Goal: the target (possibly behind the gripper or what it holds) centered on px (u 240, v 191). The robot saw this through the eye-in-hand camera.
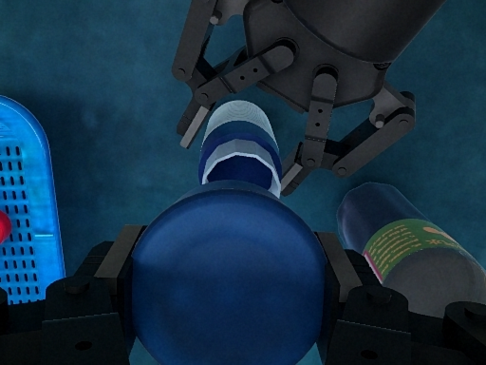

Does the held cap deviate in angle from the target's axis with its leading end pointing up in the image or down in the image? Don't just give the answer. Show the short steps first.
Leading end at [229, 253]
30 mm back along its center line: [228, 285]
If it were straight, that would be at [227, 299]
The difference has a component of 14.3 px up in the image
At about 3.67 px/mm, that's 14.3 / 3.67 = 3.9 mm
Its rear end leans asin(3.9 / 30) = 7° that way, so its leading end points down in the image
Answer: down
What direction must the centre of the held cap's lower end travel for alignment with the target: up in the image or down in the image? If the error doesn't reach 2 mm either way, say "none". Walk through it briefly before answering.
Leading end at [229, 253], target at [240, 191]
Gap along the axis ≈ 102.9 mm
Pushed straight on, it lands at [231, 171]
Its miss has a component of 19.9 px up in the image
Scale that way ≈ 1.99 px/mm
Offset = 19.9 / 1.99 = 10.0 mm
Answer: down
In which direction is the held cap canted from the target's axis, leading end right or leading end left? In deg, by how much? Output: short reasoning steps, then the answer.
Leading end at [229, 253]
30 mm back along its center line: [228, 285]
If it were straight, that would be at [227, 299]
The difference has a component of 1.1 px right
At about 4.01 px/mm, that's 1.1 / 4.01 = 0.3 mm
Its rear end leans asin(0.3 / 30) = 1° that way, so its leading end points left
Answer: left, 1°
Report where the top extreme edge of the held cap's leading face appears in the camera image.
[228, 179]
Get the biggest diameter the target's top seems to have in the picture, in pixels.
81 px
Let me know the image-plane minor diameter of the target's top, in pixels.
76 px
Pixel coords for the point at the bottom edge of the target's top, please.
[240, 229]
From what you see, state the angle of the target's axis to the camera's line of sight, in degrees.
16°
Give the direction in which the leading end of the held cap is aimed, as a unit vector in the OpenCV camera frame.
[-0.02, -0.13, 0.99]
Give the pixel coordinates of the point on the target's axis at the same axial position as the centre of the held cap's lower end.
[243, 284]
